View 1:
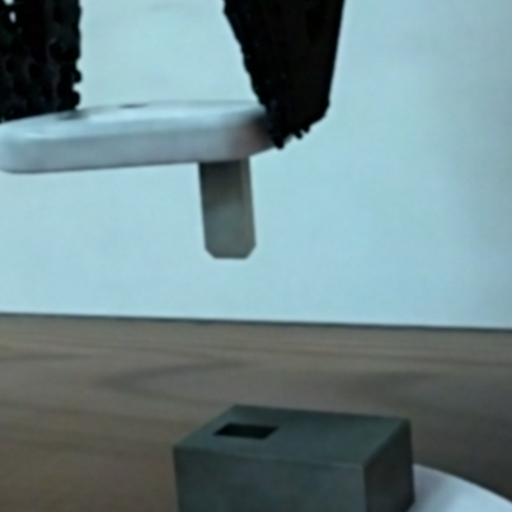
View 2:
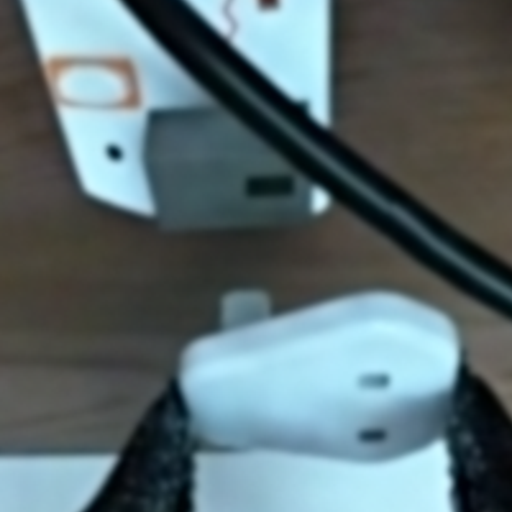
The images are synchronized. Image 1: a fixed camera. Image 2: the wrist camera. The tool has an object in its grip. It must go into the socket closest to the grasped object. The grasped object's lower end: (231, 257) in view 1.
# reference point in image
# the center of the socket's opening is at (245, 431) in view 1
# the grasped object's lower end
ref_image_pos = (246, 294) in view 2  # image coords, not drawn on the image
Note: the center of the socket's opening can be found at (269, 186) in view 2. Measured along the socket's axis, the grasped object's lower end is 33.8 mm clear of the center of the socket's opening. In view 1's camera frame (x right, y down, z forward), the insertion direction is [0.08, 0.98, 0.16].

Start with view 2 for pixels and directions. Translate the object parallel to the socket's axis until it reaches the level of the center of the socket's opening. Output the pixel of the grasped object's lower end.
(247, 162)
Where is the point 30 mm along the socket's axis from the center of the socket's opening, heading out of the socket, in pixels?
(272, 300)
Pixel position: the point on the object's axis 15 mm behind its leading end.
(243, 362)
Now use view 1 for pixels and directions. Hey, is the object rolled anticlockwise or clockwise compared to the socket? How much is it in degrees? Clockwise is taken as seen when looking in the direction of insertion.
Anticlockwise, 2.8°
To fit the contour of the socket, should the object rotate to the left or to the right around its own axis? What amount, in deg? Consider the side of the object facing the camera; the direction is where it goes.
Left, 2.8°
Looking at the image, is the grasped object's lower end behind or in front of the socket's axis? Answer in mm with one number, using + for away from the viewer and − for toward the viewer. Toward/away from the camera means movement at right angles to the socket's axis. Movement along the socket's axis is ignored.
-9
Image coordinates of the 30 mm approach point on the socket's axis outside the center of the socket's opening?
(232, 270)
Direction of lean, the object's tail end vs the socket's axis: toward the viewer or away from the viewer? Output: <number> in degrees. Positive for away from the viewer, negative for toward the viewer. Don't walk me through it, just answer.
-3.5
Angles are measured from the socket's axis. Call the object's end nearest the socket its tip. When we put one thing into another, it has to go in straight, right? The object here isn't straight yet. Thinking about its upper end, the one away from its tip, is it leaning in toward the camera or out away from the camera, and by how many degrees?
In toward the camera, 3.5 degrees.
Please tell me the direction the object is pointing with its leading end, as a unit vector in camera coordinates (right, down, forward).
[0.07, 0.97, 0.22]
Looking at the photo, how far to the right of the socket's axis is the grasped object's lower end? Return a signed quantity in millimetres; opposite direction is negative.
0
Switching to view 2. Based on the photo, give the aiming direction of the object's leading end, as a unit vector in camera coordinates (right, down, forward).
[0.00, -0.82, 0.58]
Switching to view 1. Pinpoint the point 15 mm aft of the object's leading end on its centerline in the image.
(224, 170)
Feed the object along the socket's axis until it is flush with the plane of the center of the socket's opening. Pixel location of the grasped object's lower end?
(247, 448)
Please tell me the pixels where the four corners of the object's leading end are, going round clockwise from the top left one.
(206, 259), (215, 254), (256, 256), (247, 261)
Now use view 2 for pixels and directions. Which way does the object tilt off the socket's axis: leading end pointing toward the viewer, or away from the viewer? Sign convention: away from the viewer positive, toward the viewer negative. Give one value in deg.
2.8
